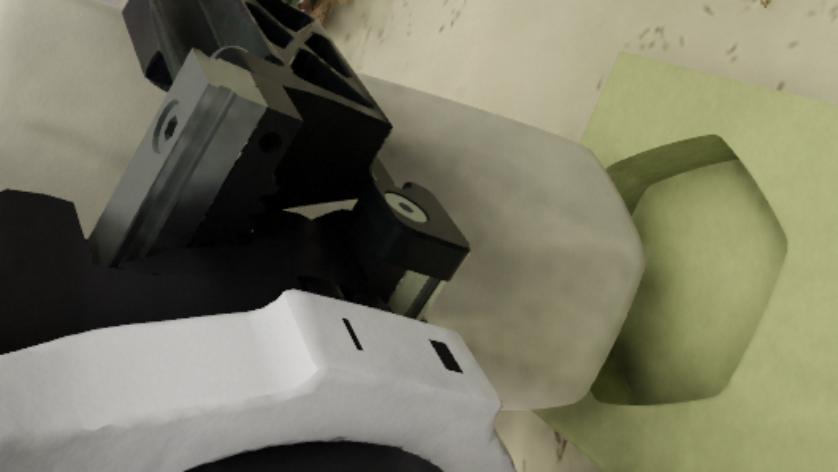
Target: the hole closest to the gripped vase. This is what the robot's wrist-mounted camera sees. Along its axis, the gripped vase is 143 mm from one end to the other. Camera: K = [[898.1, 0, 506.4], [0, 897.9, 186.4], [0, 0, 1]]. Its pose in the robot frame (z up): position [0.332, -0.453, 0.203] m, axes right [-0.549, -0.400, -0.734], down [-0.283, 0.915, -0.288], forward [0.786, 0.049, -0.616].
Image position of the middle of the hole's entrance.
(656, 269)
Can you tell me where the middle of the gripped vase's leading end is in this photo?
(533, 279)
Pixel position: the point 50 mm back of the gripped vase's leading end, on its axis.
(387, 231)
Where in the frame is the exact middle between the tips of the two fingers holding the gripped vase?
(111, 108)
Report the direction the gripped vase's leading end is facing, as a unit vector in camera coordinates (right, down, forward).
[0.69, 0.28, 0.67]
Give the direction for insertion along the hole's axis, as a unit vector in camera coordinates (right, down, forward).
[0.73, 0.29, 0.62]
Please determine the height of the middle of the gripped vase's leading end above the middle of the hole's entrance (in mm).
19.8 mm
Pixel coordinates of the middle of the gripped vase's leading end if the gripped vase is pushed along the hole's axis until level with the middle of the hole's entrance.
(584, 295)
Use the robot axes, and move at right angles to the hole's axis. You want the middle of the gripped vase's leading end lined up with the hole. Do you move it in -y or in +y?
-y
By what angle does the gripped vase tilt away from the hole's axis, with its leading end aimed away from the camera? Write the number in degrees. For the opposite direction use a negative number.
4.2
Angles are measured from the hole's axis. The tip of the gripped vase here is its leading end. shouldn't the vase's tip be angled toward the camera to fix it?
yes
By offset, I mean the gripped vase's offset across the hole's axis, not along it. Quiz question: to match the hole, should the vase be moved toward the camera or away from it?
Toward it
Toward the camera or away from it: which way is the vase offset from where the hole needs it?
Away
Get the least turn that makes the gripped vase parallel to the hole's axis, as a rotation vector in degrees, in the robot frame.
[-1, 4, 0]
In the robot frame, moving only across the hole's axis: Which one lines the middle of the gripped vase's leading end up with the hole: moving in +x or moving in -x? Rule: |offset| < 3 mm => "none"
-x
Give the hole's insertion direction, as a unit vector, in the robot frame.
[0.00, 0.00, -1.00]
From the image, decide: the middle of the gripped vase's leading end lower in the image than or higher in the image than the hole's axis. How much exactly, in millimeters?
lower, 12.9 mm
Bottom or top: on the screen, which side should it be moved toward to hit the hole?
top
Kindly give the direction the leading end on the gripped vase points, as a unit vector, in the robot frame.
[0.07, 0.02, -1.00]
